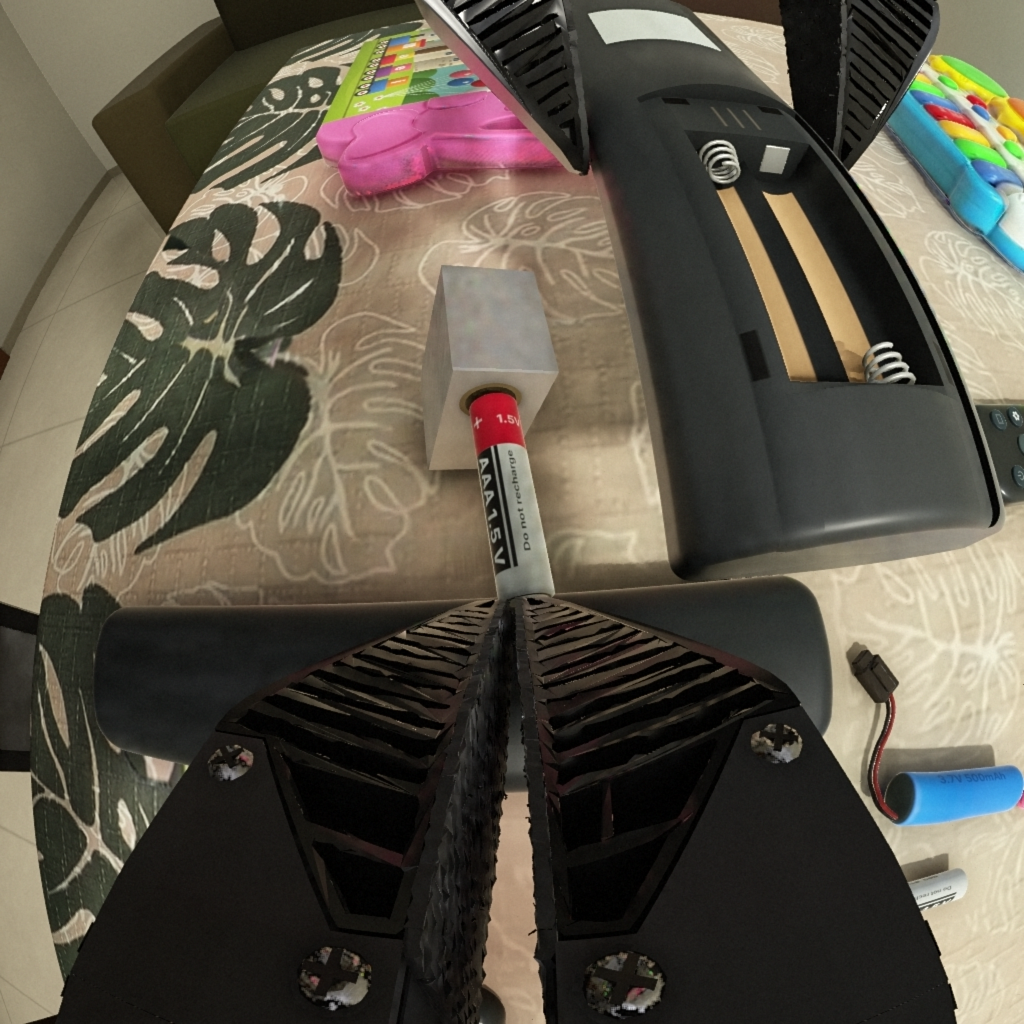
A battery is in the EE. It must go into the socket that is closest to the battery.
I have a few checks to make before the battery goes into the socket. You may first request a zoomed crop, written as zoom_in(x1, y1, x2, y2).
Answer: zoom_in(360, 280, 630, 550)
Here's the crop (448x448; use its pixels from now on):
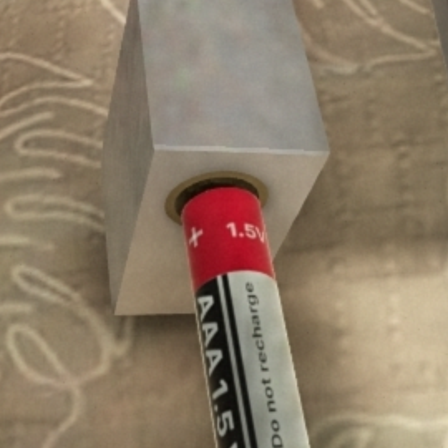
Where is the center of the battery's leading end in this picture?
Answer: x=219, y=202
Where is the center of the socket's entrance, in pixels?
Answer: x=216, y=201
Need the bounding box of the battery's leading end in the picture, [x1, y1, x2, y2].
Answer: [181, 178, 257, 225]
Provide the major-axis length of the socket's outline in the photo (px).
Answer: 85
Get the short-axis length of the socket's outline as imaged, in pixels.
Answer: 46
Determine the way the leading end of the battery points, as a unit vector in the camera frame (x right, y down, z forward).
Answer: [-0.16, -0.90, 0.41]
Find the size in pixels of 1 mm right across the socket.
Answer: 7.5
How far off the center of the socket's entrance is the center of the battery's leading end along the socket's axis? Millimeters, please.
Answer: 1.8 mm
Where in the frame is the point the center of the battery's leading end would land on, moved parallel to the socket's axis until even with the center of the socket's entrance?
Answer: x=217, y=191
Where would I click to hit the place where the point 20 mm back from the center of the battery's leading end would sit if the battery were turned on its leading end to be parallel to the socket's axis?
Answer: x=240, y=340
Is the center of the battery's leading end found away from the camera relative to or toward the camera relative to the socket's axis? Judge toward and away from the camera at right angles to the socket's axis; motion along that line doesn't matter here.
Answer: Toward
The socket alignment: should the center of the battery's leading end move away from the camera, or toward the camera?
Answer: Away
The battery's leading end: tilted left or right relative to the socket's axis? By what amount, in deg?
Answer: 1° left
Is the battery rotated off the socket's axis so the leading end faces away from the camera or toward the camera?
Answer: Away
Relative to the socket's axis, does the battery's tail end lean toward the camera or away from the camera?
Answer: Toward
